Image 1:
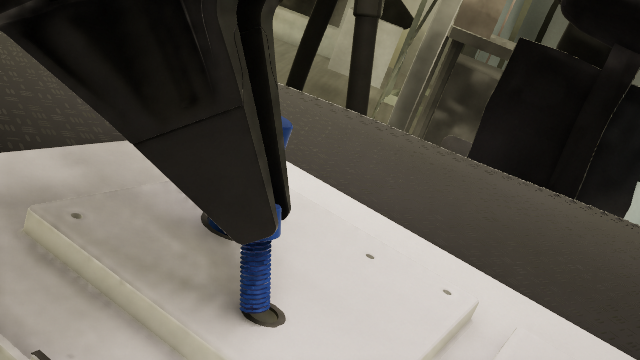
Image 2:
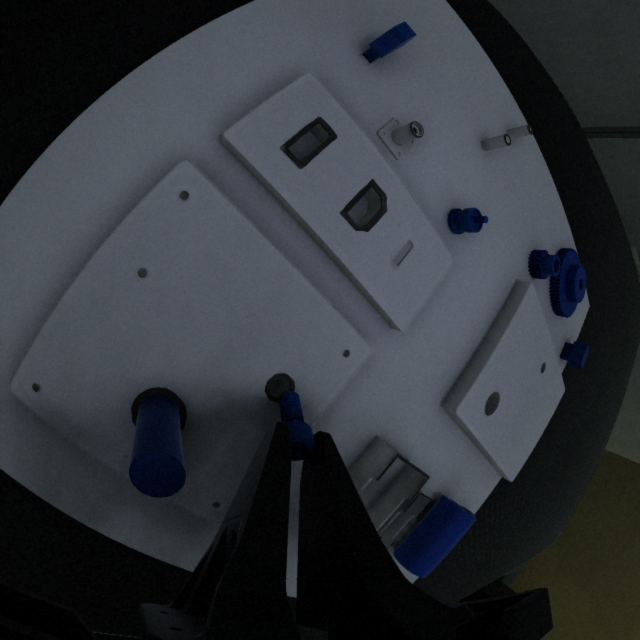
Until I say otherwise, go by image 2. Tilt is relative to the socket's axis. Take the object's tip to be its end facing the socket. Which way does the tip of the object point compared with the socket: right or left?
Right
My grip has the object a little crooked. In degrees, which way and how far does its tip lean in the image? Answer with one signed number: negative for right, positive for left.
-14.5°
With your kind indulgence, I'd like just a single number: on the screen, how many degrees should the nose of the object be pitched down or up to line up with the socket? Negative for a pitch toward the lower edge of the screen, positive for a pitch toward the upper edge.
-14.8°
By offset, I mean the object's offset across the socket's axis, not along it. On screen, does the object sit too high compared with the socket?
No
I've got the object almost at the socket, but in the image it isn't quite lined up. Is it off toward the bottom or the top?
bottom
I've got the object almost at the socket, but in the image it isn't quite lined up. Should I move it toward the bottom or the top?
top
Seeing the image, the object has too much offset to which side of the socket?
The right
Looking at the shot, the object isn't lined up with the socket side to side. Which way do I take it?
Left
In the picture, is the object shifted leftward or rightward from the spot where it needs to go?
It's shifted rightward.
